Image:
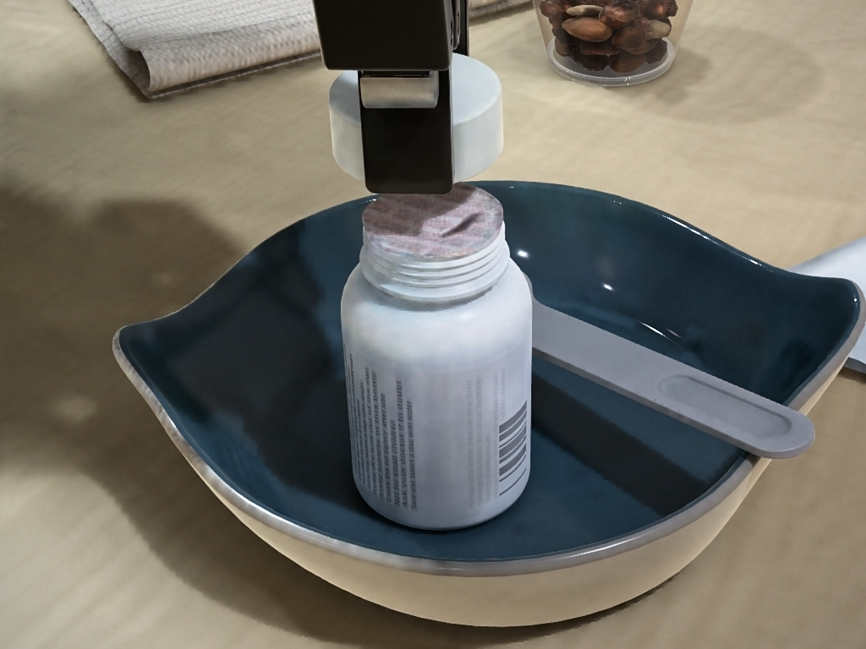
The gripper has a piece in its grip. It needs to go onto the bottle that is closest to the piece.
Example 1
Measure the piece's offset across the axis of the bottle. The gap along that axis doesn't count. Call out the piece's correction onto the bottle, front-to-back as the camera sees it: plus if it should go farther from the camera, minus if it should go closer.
-16.1 mm
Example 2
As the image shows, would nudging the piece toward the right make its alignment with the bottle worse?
No
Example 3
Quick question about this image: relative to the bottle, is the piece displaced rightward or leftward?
It's displaced leftward.
